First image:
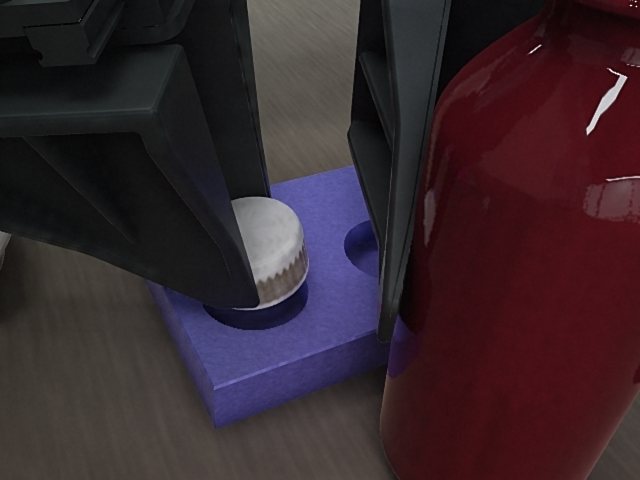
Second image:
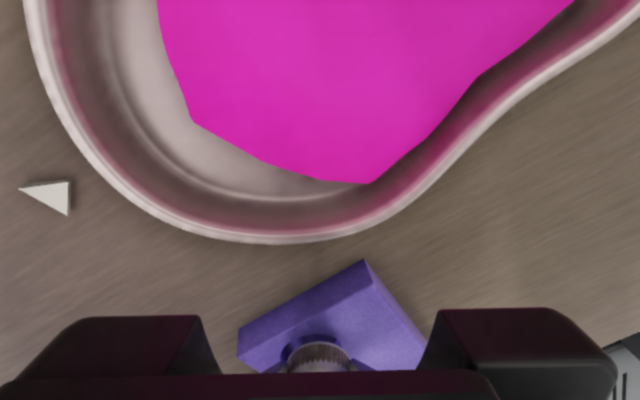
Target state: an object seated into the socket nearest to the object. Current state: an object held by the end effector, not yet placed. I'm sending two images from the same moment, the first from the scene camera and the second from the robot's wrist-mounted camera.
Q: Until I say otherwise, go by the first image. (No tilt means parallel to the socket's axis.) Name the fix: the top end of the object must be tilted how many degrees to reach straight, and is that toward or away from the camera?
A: 5 degrees away from the camera
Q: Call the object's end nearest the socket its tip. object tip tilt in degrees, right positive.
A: 10
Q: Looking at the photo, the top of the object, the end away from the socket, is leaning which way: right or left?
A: left
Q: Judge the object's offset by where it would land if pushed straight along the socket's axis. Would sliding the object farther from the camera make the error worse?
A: Yes
